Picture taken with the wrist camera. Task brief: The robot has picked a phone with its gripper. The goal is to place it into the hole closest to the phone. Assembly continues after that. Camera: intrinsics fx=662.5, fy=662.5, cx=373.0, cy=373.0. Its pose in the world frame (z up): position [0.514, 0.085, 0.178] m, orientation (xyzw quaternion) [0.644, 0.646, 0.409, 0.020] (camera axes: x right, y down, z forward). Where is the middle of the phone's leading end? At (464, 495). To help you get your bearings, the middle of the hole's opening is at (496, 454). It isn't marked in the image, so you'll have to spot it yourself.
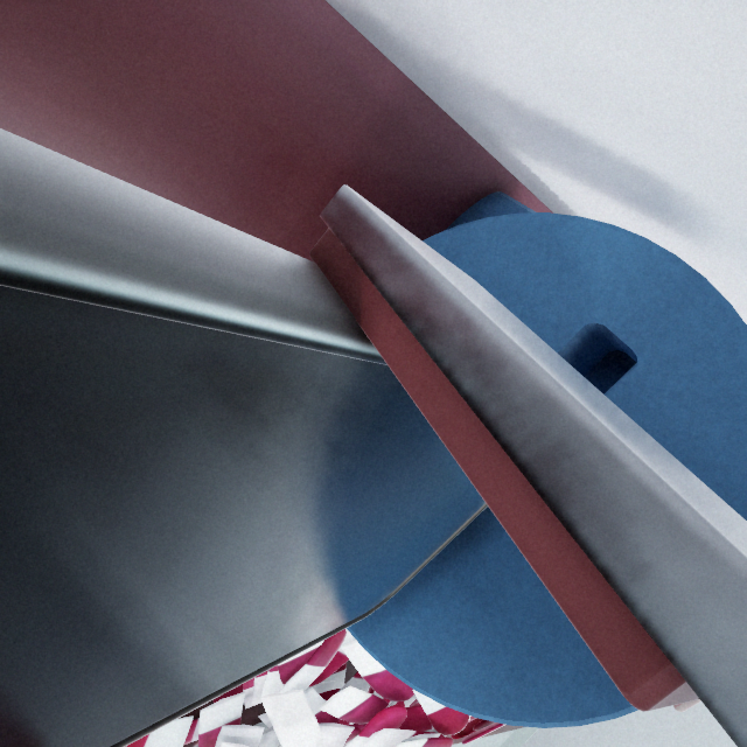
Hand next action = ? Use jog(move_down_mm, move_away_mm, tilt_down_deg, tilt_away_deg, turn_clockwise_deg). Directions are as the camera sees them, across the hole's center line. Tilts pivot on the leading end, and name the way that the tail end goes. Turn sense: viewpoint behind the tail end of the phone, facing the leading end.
jog(-10.3, -7.4, -4, 1, 0)

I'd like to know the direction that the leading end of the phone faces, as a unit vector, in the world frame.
[0.48, 0.82, -0.32]

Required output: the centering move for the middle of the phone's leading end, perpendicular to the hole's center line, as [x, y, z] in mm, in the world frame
[-10.8, 6.6, -1.0]

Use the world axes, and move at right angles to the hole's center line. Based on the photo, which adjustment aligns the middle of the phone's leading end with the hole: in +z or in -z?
-z
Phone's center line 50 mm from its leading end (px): (374, 517)
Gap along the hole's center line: 3.0 mm
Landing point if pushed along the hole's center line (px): (468, 494)
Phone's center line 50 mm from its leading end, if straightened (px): (370, 499)
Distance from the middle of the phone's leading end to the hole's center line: 12.7 mm
